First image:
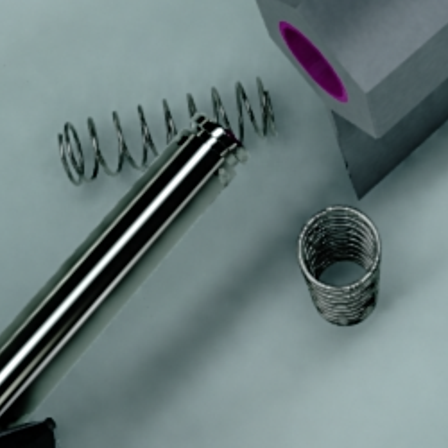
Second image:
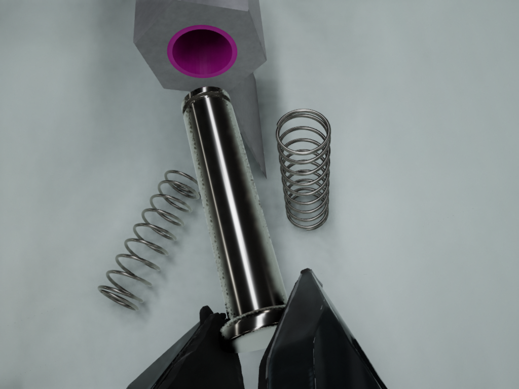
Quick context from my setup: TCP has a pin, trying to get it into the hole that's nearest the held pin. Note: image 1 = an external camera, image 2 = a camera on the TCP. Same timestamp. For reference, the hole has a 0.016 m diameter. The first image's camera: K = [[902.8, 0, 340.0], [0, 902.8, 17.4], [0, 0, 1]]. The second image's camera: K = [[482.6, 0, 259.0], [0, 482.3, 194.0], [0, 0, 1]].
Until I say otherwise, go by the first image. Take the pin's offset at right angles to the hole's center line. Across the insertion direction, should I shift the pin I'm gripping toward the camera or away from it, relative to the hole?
I should shift it away from the camera.
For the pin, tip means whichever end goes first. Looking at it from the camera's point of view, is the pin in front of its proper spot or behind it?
front
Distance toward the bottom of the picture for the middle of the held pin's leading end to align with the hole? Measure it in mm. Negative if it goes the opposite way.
+0.3
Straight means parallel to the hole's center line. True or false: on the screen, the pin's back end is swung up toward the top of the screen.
False
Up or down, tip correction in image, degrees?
Down 9.1°
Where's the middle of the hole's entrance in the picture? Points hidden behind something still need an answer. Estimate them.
[313, 62]
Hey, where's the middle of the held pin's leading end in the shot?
[225, 133]
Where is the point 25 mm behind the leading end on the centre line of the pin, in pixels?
[122, 251]
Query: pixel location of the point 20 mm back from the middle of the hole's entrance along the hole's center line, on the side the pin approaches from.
[226, 134]
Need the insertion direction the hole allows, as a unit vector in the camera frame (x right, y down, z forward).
[0.74, -0.61, 0.27]
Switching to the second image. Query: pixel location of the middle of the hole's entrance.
[202, 53]
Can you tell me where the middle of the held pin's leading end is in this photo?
[205, 102]
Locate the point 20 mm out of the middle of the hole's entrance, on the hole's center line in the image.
[204, 110]
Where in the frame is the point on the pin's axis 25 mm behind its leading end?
[227, 188]
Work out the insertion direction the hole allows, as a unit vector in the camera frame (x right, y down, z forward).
[-0.09, -0.86, 0.50]
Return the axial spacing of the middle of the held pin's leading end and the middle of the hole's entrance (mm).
20.4
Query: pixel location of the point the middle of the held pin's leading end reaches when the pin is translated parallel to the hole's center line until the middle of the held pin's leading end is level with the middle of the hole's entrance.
[203, 43]
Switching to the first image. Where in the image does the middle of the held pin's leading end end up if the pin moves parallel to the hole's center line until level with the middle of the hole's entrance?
[315, 58]
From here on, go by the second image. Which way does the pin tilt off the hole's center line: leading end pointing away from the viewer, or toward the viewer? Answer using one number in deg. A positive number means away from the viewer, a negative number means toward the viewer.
-0.2
